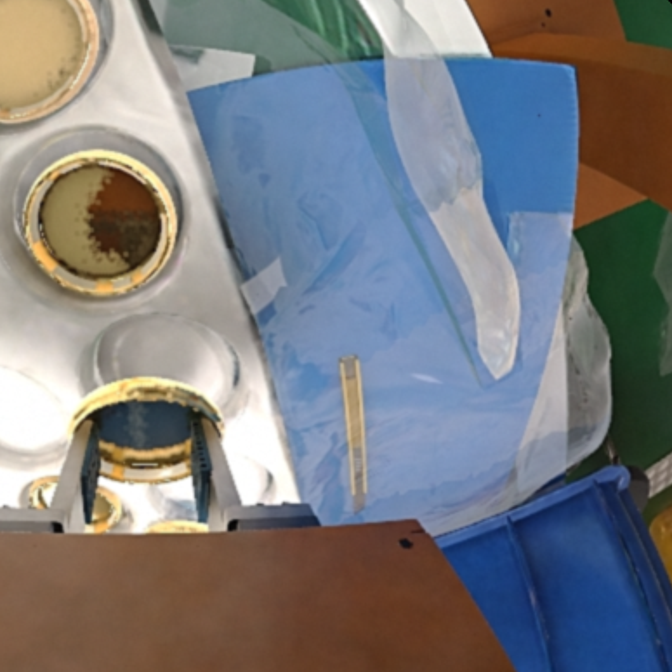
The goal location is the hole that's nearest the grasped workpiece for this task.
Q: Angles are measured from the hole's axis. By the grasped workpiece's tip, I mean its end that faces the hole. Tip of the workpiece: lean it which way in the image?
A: Right
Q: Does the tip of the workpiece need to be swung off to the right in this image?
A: Yes.
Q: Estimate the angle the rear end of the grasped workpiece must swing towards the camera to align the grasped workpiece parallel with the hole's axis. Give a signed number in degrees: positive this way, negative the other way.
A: +9
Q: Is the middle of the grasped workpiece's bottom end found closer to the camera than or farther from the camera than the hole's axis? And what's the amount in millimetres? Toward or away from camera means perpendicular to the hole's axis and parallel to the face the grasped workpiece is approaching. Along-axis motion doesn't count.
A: 5 mm closer
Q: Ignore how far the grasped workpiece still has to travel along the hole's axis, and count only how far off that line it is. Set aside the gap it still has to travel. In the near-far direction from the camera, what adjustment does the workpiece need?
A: Move it farther from the camera.
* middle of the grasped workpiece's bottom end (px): (146, 426)
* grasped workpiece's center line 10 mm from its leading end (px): (146, 445)
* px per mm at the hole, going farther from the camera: 1.6
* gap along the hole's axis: 33 mm
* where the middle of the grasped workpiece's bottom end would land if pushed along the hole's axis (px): (154, 380)
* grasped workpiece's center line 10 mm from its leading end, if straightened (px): (143, 442)
